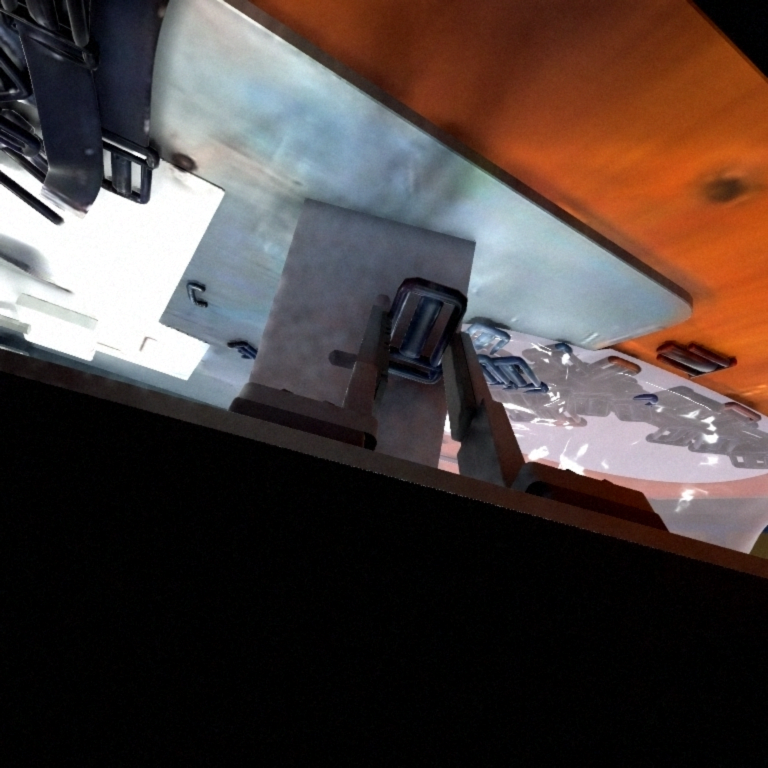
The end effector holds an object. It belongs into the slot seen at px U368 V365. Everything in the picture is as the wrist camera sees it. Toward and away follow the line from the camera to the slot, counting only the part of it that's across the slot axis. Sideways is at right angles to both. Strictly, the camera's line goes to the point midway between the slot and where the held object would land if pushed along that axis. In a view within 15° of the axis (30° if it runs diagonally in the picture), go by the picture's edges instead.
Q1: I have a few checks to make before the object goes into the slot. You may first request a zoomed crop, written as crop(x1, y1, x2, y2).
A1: crop(270, 220, 540, 490)
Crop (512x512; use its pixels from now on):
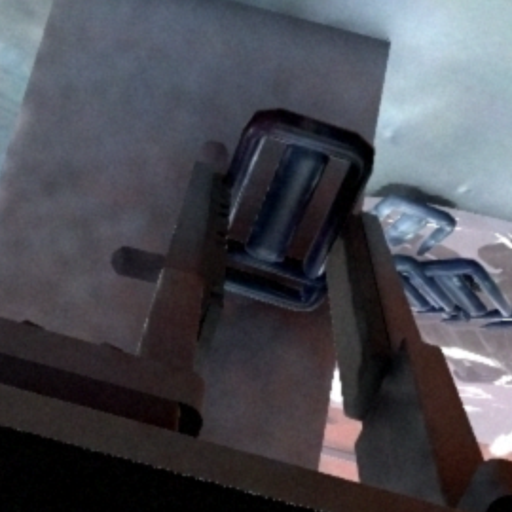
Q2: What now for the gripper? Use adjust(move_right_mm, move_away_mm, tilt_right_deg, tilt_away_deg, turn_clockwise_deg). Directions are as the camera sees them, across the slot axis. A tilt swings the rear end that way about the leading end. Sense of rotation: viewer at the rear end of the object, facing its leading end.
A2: adjust(-12.8, -0.2, 1, -25, -2)
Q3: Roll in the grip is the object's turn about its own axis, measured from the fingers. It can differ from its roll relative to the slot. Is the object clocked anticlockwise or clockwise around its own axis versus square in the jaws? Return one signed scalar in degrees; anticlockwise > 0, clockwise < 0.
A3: -1
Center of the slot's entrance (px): x=185, y=275
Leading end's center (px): x=246, y=292
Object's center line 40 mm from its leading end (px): x=312, y=140
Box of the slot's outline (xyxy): [110, 246, 260, 304]
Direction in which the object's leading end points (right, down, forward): [-0.26, 0.65, 0.71]
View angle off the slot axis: 21°
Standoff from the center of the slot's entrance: 4 mm
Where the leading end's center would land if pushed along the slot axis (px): x=243, y=298
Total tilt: 25°
